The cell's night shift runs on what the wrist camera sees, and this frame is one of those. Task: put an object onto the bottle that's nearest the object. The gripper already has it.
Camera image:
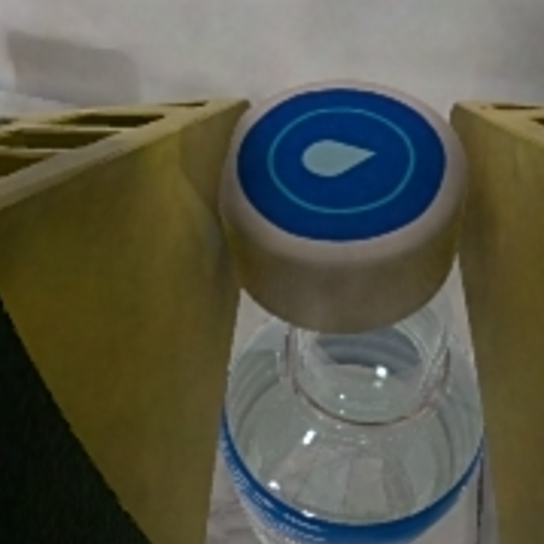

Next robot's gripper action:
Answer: Swing the object's tail end 4 degrees right, pivoting on its lower end. Move the object 7 mm right and 2 mm away from the camera. Then guide it straight on.
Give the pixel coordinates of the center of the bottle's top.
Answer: (377, 313)
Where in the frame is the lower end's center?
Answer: (342, 233)
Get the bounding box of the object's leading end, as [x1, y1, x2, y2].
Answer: [228, 151, 456, 335]
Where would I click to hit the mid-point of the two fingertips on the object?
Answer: (343, 146)
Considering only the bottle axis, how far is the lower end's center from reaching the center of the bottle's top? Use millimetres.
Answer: 23 mm
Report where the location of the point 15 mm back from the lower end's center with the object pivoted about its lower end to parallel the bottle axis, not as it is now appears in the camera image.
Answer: (350, 156)
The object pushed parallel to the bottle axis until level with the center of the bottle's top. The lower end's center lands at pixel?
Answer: (333, 315)
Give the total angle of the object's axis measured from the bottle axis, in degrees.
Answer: 4 degrees
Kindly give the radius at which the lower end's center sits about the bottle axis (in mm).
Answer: 7 mm
